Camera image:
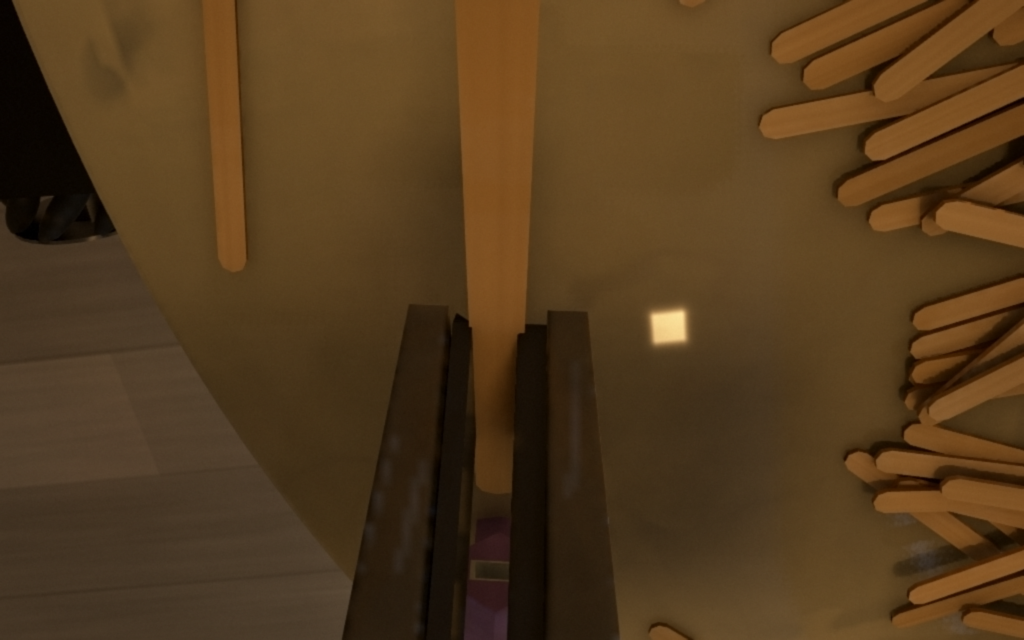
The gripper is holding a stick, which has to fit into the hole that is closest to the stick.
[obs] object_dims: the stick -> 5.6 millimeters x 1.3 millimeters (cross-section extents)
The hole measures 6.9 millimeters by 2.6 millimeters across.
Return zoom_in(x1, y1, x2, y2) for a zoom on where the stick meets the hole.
zoom_in(380, 310, 670, 600)
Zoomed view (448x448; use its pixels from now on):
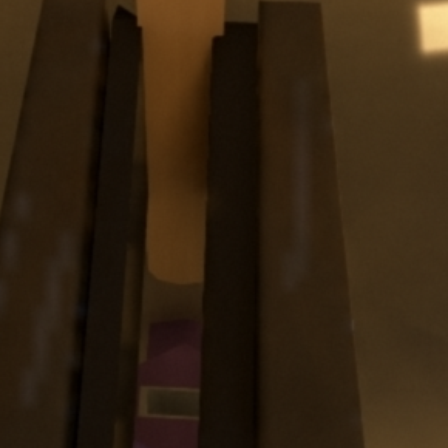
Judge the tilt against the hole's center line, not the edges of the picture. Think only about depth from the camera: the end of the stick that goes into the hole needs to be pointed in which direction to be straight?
Toward the camera
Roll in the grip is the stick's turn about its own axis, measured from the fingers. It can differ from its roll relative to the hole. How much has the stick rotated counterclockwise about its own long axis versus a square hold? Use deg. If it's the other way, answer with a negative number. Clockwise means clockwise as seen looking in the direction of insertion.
-1
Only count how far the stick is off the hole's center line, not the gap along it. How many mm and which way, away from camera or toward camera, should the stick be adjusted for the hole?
3.0 mm toward the camera.
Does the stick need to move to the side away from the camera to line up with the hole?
No
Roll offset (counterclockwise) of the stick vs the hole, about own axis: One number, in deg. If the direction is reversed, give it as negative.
0
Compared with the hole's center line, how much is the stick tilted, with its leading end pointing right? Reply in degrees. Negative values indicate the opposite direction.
1
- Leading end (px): (180, 277)
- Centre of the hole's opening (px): (181, 403)
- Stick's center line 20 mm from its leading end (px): (180, 171)
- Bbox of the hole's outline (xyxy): [145, 388, 216, 417]
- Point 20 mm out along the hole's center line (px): (186, 308)
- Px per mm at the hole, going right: 10.1
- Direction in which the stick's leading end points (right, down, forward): [-0.01, 0.56, 0.83]
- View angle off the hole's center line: 24 deg
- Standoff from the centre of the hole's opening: 20.0 mm
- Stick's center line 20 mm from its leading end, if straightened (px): (185, 153)
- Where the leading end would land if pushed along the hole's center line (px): (176, 374)
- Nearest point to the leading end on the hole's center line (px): (186, 308)
